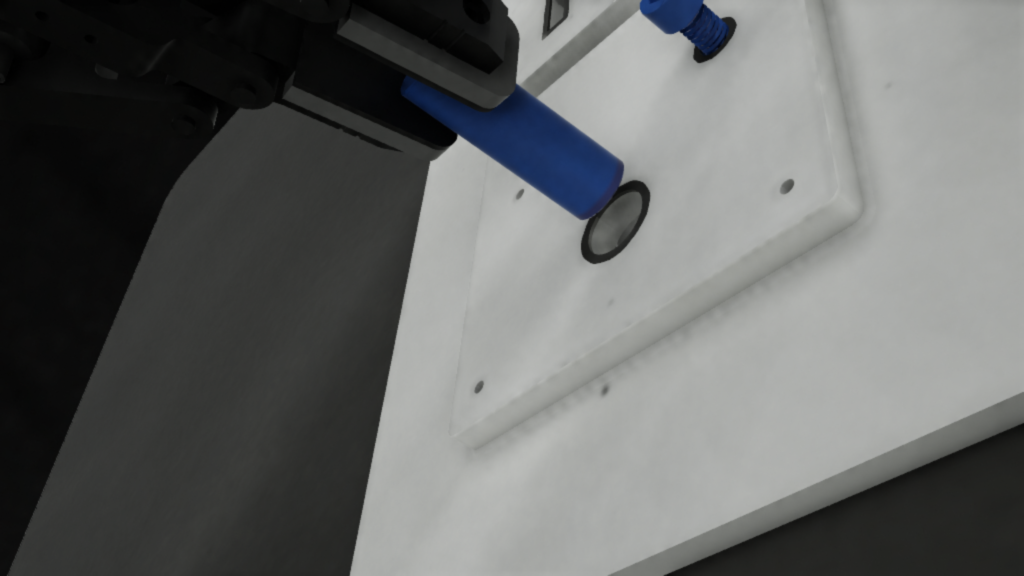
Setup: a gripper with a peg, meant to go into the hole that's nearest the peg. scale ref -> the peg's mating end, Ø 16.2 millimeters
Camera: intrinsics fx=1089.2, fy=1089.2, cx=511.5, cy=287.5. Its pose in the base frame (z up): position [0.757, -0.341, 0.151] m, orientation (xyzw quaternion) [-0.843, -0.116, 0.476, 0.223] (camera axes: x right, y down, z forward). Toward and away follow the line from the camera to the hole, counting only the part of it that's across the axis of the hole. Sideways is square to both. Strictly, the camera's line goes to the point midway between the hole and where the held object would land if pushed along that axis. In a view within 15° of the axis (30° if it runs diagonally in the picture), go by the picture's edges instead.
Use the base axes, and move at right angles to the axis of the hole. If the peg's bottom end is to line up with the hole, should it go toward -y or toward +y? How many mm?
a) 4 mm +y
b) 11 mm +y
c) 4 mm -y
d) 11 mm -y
c
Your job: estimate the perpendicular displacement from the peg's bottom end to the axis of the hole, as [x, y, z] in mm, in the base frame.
[0.0, -4.2, 0.0]
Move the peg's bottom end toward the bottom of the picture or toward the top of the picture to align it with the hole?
down
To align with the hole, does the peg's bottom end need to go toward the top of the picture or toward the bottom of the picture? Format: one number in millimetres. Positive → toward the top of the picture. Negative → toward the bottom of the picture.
-4
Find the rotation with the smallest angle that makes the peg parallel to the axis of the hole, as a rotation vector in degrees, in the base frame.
[3, 6, 0]
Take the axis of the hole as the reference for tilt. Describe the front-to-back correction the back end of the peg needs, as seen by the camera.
Leaning toward the camera
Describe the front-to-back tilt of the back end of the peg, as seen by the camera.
Leaning away from the camera
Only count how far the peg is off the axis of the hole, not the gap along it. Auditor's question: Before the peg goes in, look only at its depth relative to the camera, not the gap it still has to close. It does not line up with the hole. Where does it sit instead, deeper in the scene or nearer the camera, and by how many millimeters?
Deeper in the scene, 2 mm
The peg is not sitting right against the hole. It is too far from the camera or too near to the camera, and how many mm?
Too far from the camera, by 2 mm.
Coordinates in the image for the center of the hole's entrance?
[614, 221]
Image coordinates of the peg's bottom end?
[601, 191]
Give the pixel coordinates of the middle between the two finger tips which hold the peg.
[448, 81]
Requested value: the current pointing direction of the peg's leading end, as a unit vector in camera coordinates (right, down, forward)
[0.78, 0.52, 0.34]
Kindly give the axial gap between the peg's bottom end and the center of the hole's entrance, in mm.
6 mm
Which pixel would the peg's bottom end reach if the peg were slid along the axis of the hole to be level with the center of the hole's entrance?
[621, 205]
